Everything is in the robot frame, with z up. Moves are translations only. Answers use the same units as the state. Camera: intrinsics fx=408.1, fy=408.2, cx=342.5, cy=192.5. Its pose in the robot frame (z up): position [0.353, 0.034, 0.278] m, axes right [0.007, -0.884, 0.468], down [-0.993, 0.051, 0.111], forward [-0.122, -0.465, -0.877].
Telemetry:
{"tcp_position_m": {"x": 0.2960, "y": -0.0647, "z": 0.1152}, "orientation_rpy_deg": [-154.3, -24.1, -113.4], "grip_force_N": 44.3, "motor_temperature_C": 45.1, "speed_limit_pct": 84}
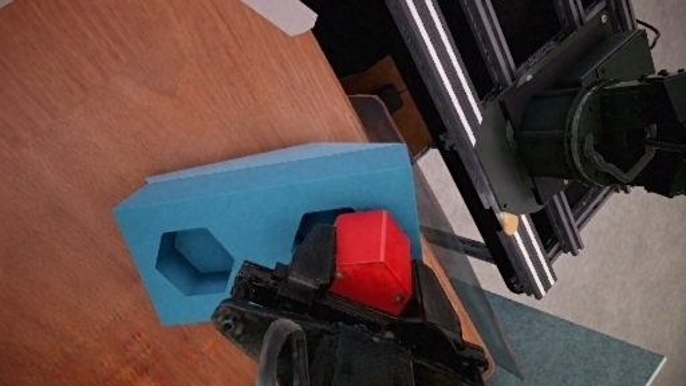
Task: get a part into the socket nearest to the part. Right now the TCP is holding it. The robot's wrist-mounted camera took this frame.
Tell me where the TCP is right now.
{"x": 0.2960, "y": -0.0647, "z": 0.1152}

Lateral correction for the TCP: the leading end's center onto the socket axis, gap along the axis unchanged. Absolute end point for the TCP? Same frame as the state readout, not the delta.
{"x": 0.2921, "y": -0.0505, "z": 0.1051}
